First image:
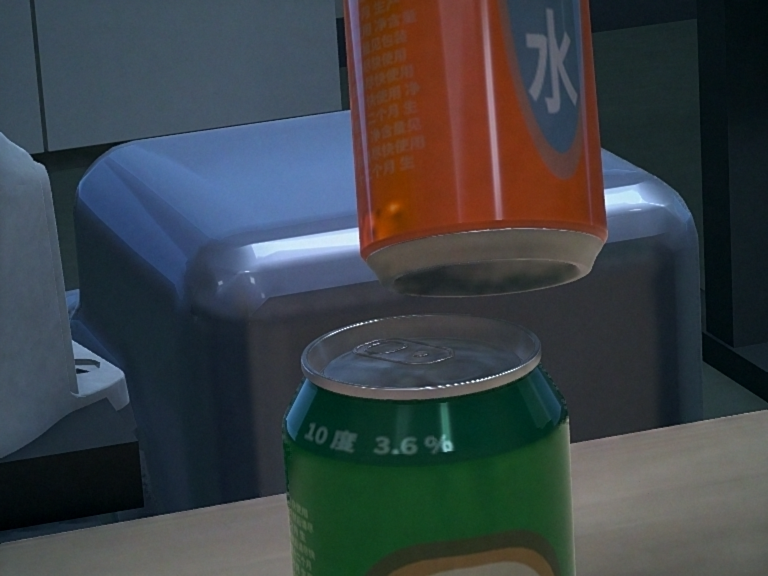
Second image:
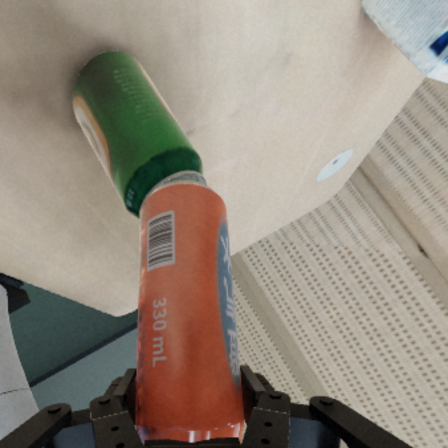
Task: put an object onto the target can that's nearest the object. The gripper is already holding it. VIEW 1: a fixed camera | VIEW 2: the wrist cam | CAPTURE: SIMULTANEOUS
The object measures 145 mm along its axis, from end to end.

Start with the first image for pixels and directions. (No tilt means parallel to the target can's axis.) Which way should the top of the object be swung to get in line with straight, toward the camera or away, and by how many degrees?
Toward the camera, 27°
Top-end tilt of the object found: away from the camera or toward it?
The top end is tilted 27° away from the camera.
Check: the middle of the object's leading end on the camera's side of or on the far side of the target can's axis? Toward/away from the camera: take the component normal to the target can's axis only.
Far side
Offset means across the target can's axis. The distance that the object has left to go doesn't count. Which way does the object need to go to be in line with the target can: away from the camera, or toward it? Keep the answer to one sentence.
It needs to go toward the camera.
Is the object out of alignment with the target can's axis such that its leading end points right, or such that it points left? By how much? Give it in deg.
1 deg right
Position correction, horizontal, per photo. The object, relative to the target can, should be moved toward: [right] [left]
Left
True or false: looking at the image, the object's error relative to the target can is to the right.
True
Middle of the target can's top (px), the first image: x=420, y=349
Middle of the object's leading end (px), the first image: x=486, y=278
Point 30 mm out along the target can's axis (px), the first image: x=413, y=222
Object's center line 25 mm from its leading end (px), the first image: x=478, y=171
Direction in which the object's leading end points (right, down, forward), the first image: [0.07, 0.98, -0.18]
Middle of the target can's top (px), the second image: x=174, y=204
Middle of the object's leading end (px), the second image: x=183, y=207
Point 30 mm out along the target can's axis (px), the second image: x=194, y=237
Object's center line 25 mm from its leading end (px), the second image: x=184, y=240
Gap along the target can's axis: 14.8 mm
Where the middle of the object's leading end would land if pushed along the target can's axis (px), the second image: x=172, y=190
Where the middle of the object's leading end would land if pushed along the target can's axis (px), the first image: x=489, y=340
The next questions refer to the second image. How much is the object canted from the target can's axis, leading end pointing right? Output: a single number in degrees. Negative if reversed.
24
